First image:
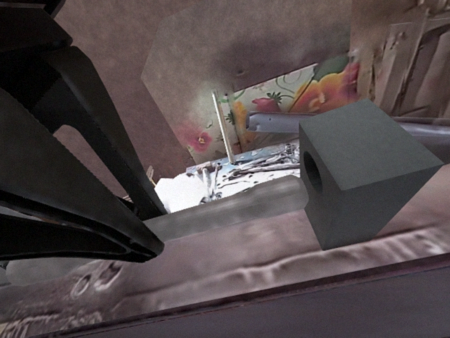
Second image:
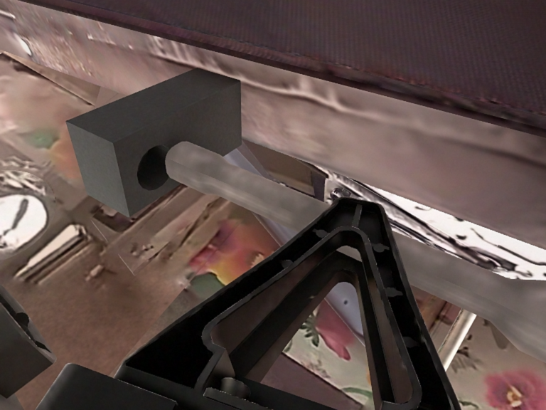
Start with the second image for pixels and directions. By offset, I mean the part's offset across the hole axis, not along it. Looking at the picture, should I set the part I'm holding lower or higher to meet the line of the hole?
lower

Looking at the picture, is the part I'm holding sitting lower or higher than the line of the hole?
higher

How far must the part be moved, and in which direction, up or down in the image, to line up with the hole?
6 mm down

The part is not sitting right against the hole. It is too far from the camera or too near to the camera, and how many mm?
Too far from the camera, by 2 mm.

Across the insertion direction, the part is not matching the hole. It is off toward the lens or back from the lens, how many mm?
Back from the lens, 2 mm.
